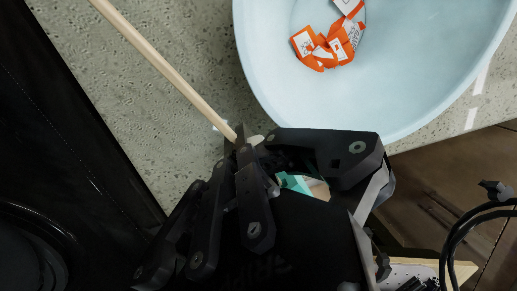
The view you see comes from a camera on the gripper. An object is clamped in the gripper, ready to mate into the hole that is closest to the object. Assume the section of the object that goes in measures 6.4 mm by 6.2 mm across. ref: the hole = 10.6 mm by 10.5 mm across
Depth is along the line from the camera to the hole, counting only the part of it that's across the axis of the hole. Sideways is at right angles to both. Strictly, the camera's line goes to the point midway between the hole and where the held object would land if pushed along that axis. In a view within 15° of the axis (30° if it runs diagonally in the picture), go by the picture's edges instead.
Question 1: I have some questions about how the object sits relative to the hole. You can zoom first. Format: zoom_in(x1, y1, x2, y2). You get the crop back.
zoom_in(230, 130, 330, 230)
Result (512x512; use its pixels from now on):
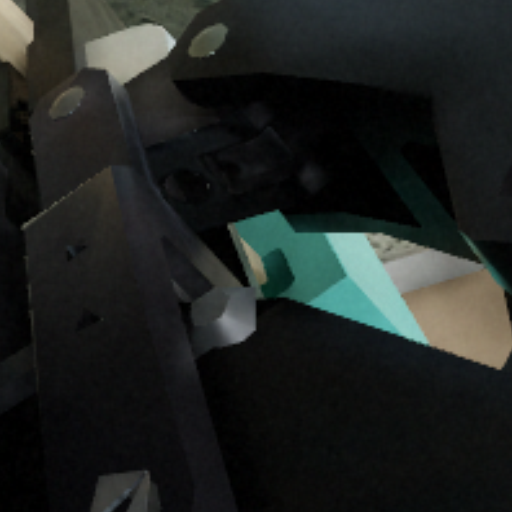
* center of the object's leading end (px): (250, 277)
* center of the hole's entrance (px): (263, 280)
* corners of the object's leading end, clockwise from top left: (231, 273), (261, 256), (269, 282), (239, 300)
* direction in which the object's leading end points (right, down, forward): [0.57, 0.63, 0.53]
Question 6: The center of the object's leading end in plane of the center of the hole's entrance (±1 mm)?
yes
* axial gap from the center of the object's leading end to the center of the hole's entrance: 0.8 mm
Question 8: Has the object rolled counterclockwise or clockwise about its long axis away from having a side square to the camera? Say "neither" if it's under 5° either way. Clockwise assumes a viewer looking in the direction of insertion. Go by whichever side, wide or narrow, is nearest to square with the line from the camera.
clockwise
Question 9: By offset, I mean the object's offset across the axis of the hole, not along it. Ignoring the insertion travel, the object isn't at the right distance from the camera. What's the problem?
It's too far from the camera.
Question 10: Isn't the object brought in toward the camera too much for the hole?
No
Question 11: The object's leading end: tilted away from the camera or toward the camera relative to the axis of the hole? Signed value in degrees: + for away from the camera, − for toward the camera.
6
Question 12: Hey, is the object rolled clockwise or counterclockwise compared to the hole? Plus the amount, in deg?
clockwise, 6°
